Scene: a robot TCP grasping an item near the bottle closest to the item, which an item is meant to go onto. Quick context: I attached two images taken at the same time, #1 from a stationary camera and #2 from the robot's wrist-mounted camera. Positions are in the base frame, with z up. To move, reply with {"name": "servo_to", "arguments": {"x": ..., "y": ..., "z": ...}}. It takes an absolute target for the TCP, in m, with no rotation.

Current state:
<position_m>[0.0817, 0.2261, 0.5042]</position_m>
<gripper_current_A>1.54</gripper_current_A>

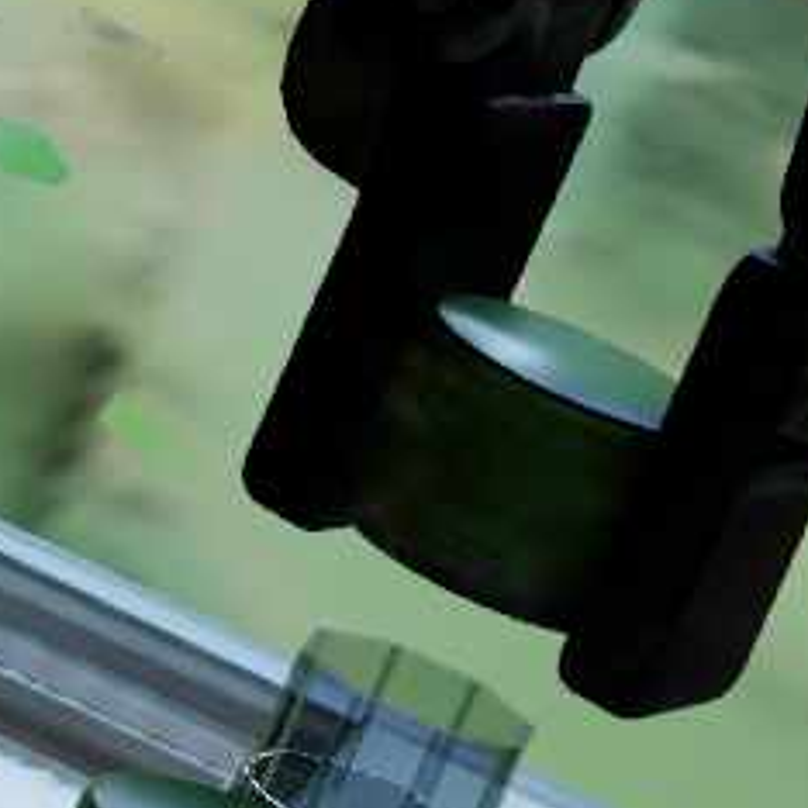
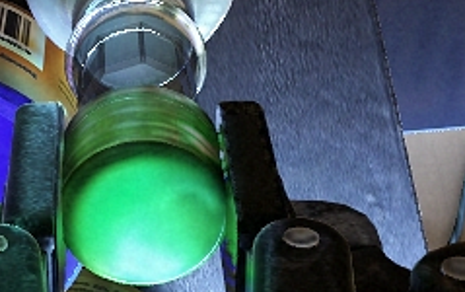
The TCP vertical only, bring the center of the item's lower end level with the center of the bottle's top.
{"name": "servo_to", "arguments": {"x": 0.0817, "y": 0.2261, "z": 0.4931}}
